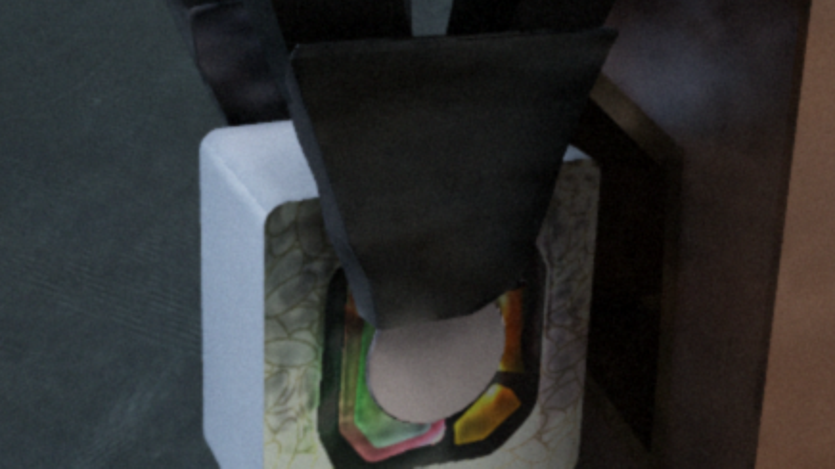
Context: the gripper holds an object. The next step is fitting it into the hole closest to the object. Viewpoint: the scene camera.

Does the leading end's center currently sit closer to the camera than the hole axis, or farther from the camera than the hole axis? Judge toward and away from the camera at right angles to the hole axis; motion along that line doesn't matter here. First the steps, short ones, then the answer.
Leading end at (540, 279), hole at (604, 261)
Gap along the axis ≈ 6.8 mm
Pushed straight in, it lands at (591, 262)
Its miss has a component of 12.5 px farther from the camera
Scale that way ≈ 3.27 px/mm
Offset = 12.5 / 3.27 = 3.8 mm
=> Farther
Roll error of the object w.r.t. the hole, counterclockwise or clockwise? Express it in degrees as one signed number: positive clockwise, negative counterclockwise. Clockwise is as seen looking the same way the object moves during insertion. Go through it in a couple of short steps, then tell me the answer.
Across its leading end, its midline runs from (531, 423) to (551, 124)
Matched to the hole, that would run from (516, 405) to (568, 138)
So it's rolled about 11° counterclockwise
=> -11
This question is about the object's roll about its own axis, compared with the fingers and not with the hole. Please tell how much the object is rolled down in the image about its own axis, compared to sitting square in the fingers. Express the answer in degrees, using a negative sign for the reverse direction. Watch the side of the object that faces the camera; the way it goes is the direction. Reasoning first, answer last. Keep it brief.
Across its leading end, its midline runs from (531, 423) to (551, 124)
Square in the fingers, that would run from (535, 427) to (547, 122)
So it's rolled about 3° down in the image
=> 3
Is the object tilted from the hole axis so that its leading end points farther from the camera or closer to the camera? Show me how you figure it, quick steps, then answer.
If it were straight, the object would be seen about 70° from end-on
It's seen about 62° from end-on
Its back end leans 70 - 62 = 8° closer to the camera, so its leading end points farther from the camera
=> Farther
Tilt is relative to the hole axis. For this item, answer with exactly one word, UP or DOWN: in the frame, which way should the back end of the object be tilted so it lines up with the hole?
DOWN
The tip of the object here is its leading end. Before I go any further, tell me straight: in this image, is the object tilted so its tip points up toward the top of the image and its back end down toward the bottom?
No
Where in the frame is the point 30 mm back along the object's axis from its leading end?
(295, 327)
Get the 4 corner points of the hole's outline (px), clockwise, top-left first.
(556, 63), (669, 175), (651, 456), (554, 327)
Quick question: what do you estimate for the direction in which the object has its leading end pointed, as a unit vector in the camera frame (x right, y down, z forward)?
[0.87, -0.09, 0.49]
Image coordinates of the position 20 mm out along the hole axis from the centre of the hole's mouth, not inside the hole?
(447, 315)
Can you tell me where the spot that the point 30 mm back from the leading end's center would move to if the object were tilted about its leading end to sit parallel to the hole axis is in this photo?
(294, 363)
